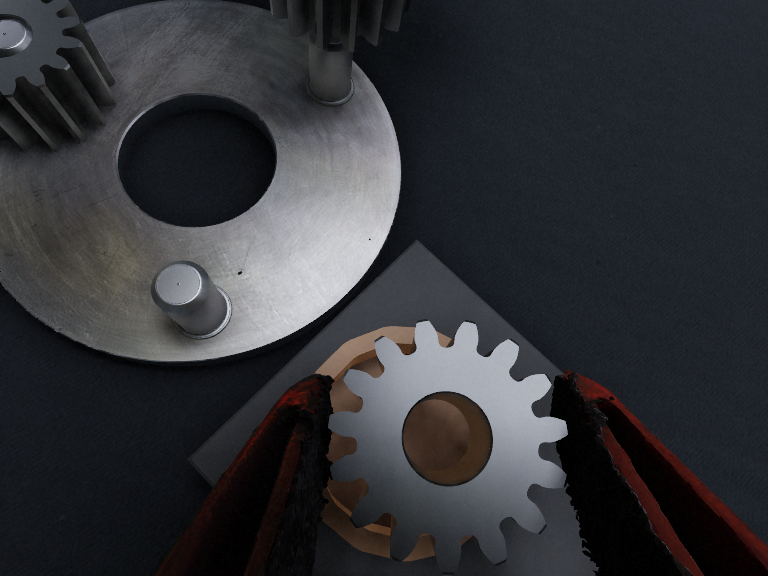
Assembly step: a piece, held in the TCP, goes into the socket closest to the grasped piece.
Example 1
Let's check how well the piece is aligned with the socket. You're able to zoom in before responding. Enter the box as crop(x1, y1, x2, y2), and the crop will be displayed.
crop(240, 246, 570, 576)
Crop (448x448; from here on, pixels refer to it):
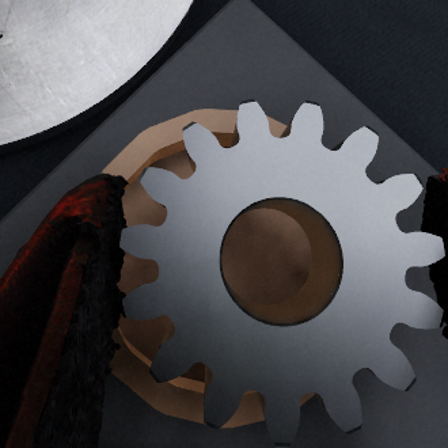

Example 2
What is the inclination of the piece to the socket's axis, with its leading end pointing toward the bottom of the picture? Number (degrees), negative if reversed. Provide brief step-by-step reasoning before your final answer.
Leading end at (265, 255)
20 mm back along its center line: (277, 259)
If it were straight, that would be at (297, 252)
The difference has a component of 7.0 px toward the bottom of the picture
At about 7.73 px/mm, that's 7.0 / 7.73 = 0.9 mm
Its tail end leans asin(0.9 / 20) = 3° that way, so its leading end points toward the top of the picture
Answer: -3

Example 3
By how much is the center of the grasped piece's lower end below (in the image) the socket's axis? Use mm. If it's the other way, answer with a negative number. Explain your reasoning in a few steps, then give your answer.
Leading end at (265, 255), socket at (227, 256)
Gap along the axis ≈ 15.6 mm
Pushed straight in, it lands at (246, 257)
Its miss has a component of 1.2 px toward the bottom of the picture
Scale that way ≈ 5.6 px/mm
Offset = 1.2 / 5.6 = 0.2 mm
Answer: 0.2

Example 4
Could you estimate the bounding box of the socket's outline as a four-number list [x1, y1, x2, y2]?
[101, 132, 349, 395]

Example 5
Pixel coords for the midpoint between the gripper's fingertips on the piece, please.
(269, 228)

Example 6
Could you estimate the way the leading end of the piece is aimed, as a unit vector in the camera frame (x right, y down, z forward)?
[0.02, 0.27, 0.96]

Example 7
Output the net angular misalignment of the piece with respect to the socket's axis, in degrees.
9°
